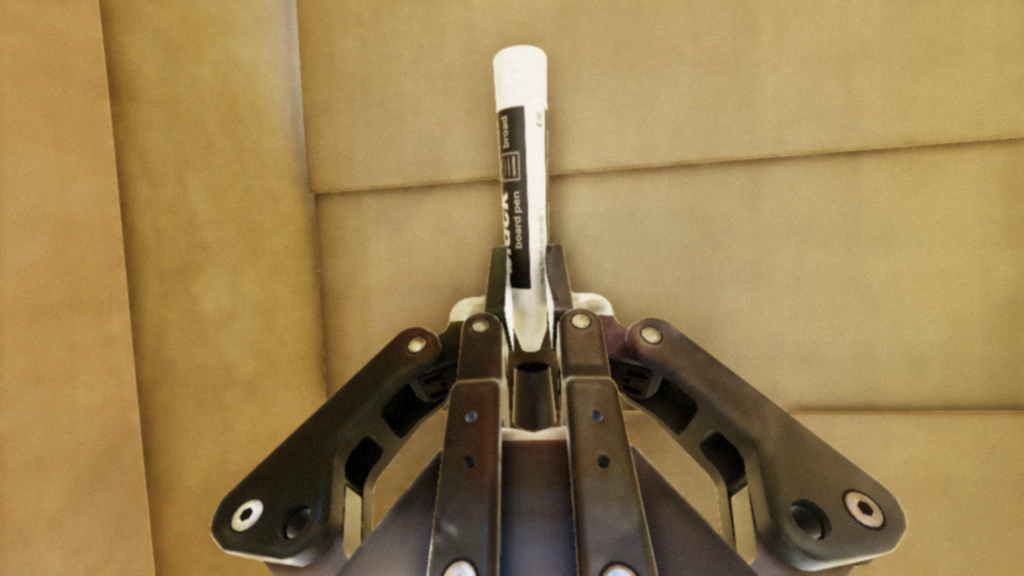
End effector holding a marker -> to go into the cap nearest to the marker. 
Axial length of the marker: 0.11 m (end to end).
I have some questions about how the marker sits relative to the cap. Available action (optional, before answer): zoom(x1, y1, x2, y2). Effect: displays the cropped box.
zoom(460, 250, 620, 410)
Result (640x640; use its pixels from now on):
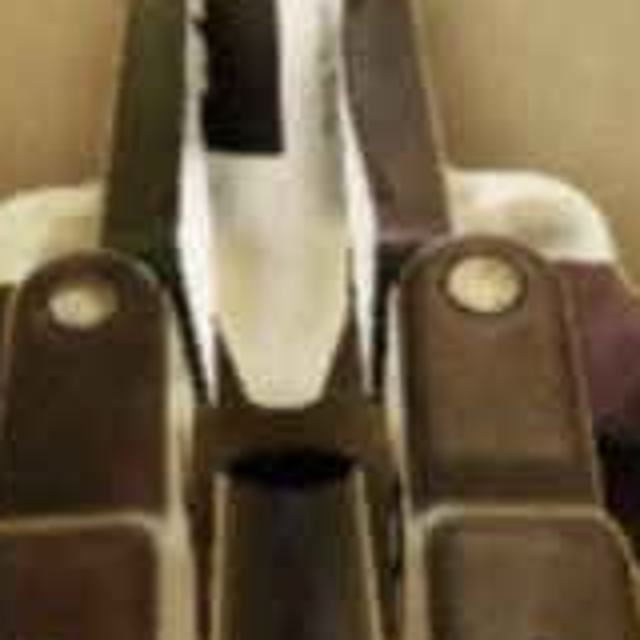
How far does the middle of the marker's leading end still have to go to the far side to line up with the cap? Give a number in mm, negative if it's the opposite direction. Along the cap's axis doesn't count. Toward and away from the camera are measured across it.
-3.6
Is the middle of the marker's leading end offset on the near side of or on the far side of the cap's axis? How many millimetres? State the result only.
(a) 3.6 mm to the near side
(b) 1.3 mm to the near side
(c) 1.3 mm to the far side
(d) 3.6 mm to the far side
d
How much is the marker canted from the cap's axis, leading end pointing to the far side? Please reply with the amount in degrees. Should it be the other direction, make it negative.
12
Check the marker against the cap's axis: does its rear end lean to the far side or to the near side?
Near side
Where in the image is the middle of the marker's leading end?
(283, 391)
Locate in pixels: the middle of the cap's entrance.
(289, 470)
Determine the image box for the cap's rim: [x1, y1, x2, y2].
[221, 452, 356, 490]
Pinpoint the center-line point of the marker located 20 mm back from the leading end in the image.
(276, 214)
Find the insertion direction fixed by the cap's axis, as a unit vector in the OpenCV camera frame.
[0.04, 1.00, 0.04]
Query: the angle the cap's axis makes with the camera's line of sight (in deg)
74
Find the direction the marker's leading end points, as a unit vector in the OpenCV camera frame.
[0.05, 0.97, 0.25]
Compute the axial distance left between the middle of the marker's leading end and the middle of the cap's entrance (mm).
7.6
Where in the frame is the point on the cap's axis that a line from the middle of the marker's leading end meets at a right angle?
(286, 399)
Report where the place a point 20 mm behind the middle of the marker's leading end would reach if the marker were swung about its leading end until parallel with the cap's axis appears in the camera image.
(276, 206)
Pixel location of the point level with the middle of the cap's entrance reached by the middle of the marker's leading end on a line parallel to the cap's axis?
(286, 461)
